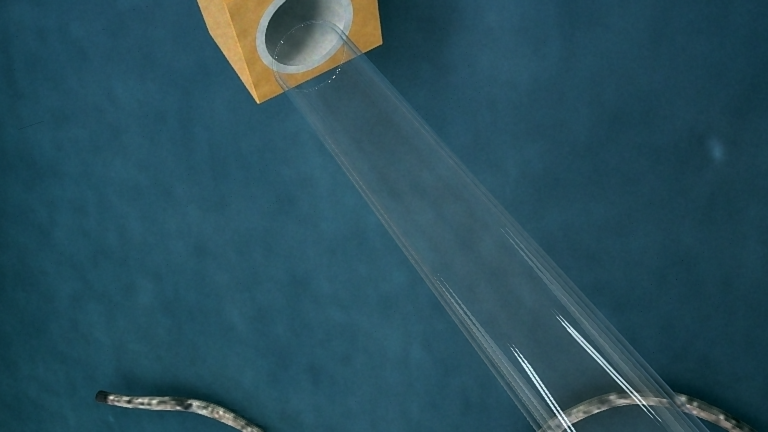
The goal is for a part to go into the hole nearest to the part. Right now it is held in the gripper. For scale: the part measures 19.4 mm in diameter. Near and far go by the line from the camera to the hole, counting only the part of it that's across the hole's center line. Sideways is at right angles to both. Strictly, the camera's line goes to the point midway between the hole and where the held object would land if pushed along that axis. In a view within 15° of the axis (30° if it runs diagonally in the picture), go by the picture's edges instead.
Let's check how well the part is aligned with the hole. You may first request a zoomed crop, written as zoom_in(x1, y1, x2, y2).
zoom_in(150, 0, 500, 350)
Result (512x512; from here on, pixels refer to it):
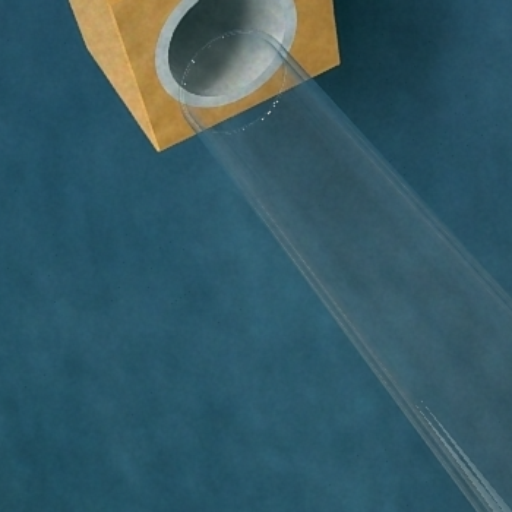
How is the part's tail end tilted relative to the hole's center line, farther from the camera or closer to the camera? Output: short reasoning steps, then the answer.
Leading end at (233, 82)
50 mm back along its center line: (392, 275)
If it were straight, that would be at (400, 296)
The difference has a component of 19.7 px closer to the camera
At about 3.74 px/mm, that's 19.7 / 3.74 = 5.3 mm
Its tail end leans asin(5.3 / 50) = 6° that way, so its leading end points farther from the camera
Answer: Closer
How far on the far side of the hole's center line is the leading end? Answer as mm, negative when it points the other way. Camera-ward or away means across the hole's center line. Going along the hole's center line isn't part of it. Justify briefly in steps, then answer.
Leading end at (233, 82), hole at (227, 42)
Gap along the axis ≈ 5.5 mm
Pushed straight in, it lands at (218, 63)
Its miss has a component of 10.2 px farther from the camera
Scale that way ≈ 4.54 px/mm
Offset = 10.2 / 4.54 = 2.2 mm
Answer: 2.2
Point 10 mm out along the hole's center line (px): (256, 78)
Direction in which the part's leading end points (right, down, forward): [-0.48, -0.64, 0.60]
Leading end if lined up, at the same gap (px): (243, 61)
